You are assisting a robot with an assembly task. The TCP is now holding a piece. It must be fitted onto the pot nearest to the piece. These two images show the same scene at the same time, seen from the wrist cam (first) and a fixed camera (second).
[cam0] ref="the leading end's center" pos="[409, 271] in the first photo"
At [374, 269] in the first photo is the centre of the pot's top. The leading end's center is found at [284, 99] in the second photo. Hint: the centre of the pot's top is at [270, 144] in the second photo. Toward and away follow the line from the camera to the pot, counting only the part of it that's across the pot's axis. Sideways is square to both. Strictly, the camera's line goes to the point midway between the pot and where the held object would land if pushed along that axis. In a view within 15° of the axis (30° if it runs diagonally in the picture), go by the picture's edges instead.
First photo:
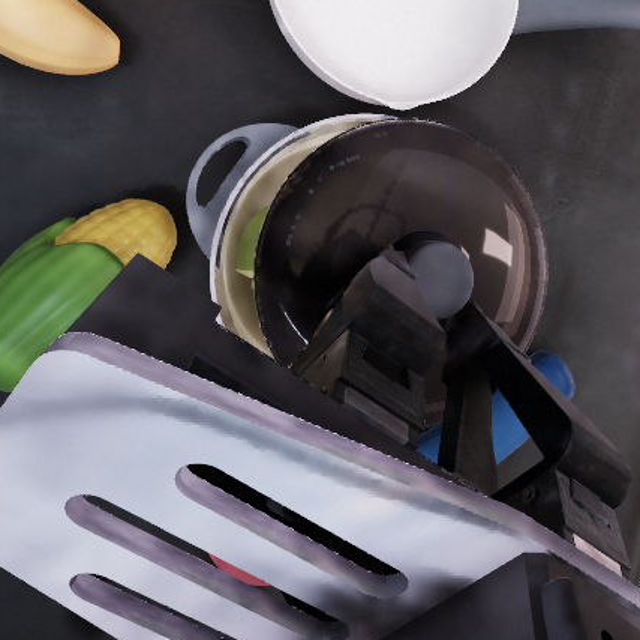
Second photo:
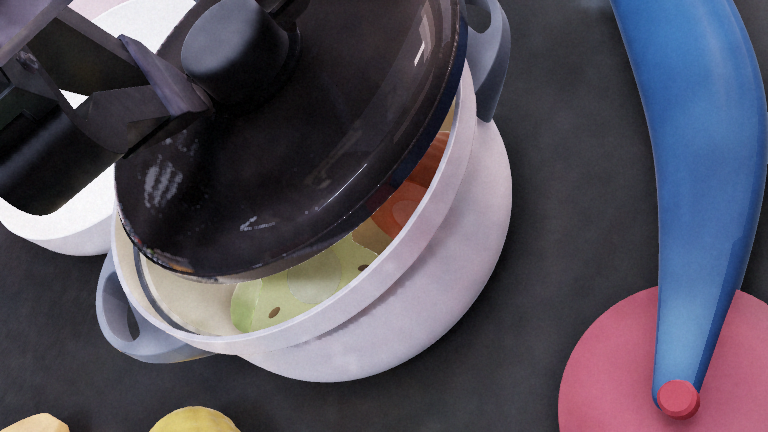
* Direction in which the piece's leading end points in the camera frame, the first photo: [-0.35, 0.02, 0.94]
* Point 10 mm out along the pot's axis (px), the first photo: [381, 272]
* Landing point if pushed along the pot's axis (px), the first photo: [406, 270]
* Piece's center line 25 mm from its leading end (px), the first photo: [434, 277]
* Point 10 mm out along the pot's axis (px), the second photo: [249, 125]
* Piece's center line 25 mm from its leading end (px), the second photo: [228, 44]
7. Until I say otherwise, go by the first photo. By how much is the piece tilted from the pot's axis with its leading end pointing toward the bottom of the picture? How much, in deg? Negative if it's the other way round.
2
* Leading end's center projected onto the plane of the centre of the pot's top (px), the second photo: [291, 106]
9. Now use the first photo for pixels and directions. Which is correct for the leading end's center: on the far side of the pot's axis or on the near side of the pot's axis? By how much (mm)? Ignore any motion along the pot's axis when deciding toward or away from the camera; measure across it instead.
Far side, 12 mm
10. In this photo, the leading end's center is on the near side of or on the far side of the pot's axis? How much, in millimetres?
Far side, 12 mm
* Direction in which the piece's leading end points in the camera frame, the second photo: [0.50, 0.47, 0.73]
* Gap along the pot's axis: 4 mm
